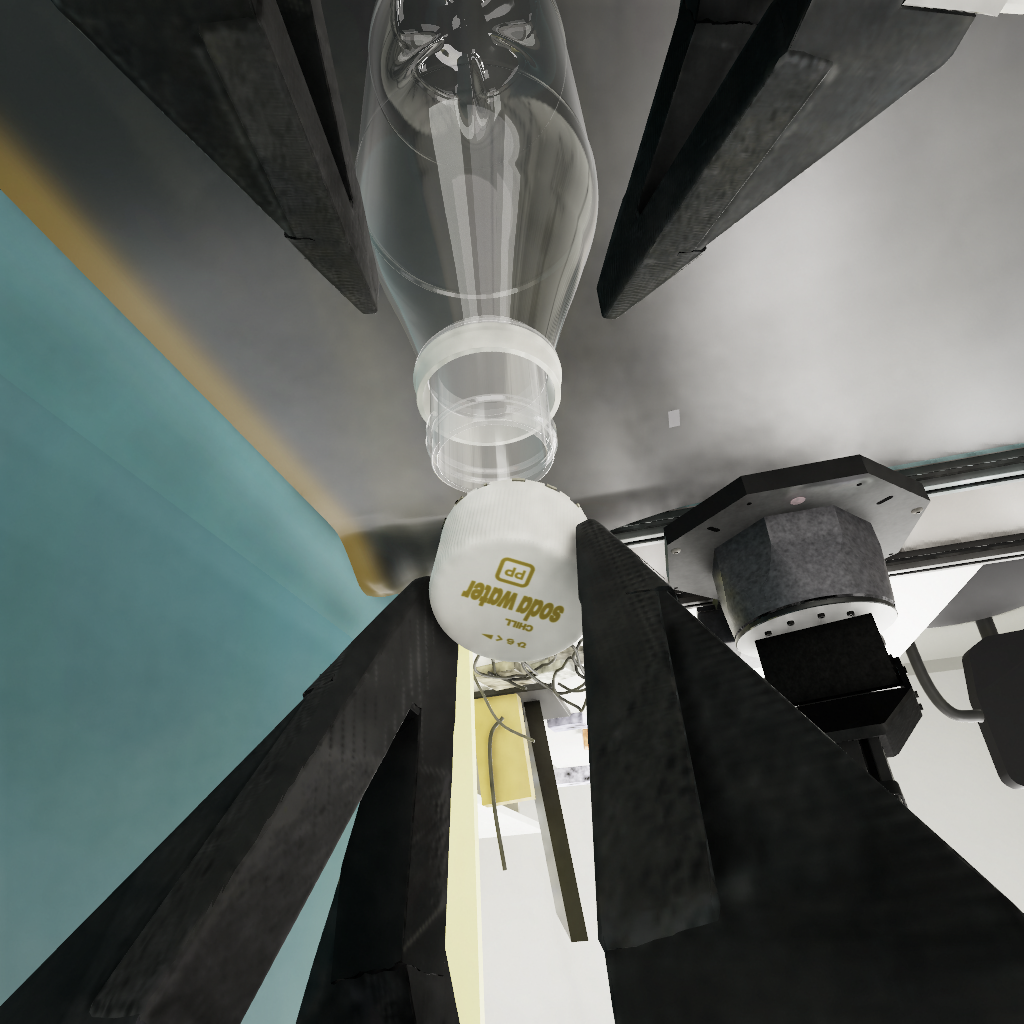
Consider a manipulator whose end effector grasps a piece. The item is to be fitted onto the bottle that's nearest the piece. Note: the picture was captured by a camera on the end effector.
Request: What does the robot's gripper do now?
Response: Swing the piece's rear end 6.5° right and 25.0° to the far side, pivoting on its leading end. Move the piece 4 mm left and 10 mm to the near side. Then push it straight on.
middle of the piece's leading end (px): (517, 544)
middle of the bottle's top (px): (492, 461)
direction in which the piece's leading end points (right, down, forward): [0.07, -0.54, 0.84]
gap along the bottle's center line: 14 mm
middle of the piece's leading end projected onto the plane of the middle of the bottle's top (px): (513, 487)
